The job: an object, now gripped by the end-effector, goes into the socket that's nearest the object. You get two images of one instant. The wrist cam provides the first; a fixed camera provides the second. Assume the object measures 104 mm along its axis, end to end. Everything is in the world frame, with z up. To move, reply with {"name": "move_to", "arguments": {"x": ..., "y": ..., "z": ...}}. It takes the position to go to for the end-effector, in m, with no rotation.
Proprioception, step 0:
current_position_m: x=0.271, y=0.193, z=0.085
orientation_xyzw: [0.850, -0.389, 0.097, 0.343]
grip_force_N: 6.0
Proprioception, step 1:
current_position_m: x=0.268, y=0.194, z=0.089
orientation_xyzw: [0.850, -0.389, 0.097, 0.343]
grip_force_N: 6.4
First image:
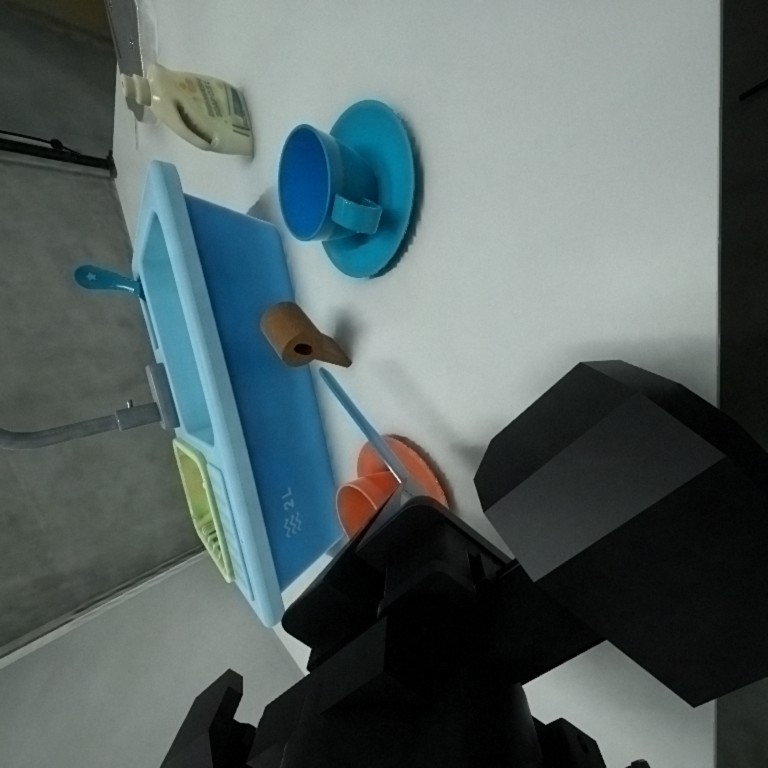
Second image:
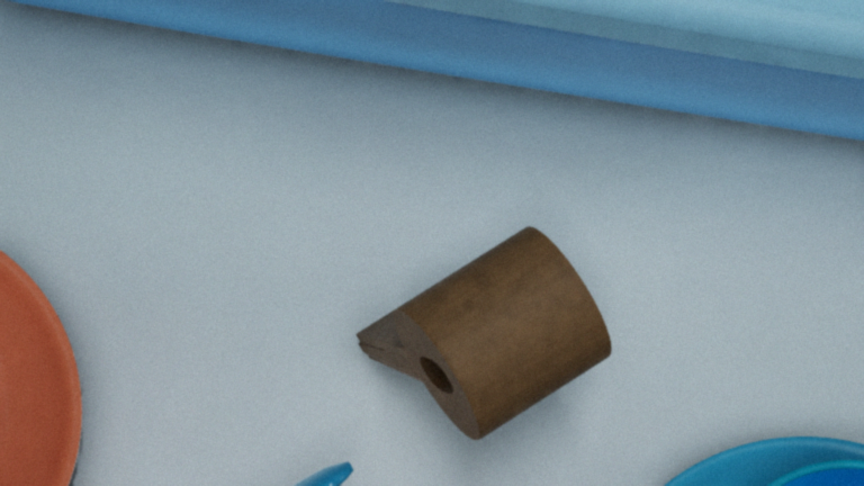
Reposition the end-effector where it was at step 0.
{"name": "move_to", "arguments": {"x": 0.271, "y": 0.193, "z": 0.085}}
